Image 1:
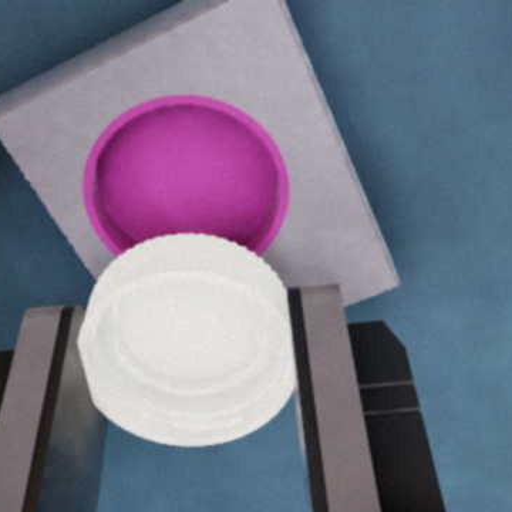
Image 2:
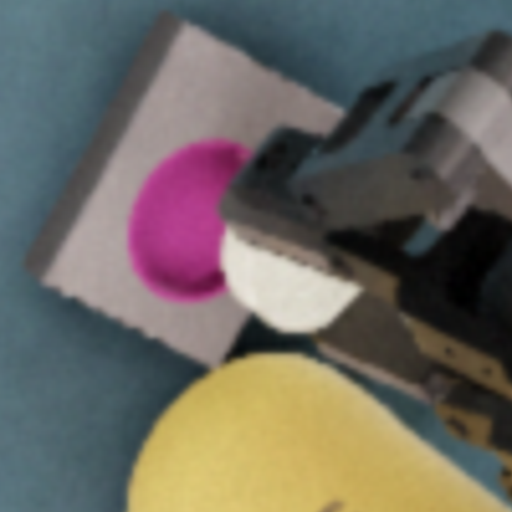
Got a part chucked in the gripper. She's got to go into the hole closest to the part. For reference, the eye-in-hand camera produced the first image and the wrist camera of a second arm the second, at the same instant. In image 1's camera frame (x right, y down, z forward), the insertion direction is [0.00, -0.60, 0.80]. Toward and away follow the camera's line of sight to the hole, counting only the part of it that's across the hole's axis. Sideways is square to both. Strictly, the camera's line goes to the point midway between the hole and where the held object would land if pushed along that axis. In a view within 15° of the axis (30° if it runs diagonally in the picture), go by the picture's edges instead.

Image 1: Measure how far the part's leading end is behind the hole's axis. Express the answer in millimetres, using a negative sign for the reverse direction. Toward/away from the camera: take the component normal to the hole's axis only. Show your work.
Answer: Image 1: leading end at (190, 318), hole at (186, 195)
Image 2: leading end at (285, 237), hole at (202, 221)
Let g be the gap along the axis, d the offset away from image 1's camera, and s the offset to the right in image 1
s ≈ 1.7 mm
In image 1 it looks 17.3 mm out along the axis: 0.45 g + 0.89 d - 0.01 s = 17.3
In image 2 it looks -6.7 mm across the axis (down is positive): -0.91 d - 0.4 s = -6.7
Solving: g = 25.4 mm, d = 6.6 mm
Answer: 6.6

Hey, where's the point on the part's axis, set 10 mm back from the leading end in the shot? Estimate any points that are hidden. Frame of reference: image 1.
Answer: (188, 362)

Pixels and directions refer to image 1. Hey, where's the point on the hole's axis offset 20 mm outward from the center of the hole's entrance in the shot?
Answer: (181, 259)

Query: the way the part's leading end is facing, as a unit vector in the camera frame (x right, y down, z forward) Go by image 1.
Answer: [0.02, -0.60, 0.80]

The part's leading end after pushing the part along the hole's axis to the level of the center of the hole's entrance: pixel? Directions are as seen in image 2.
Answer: (224, 196)

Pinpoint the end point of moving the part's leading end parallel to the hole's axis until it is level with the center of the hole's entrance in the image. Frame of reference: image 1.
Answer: (194, 231)
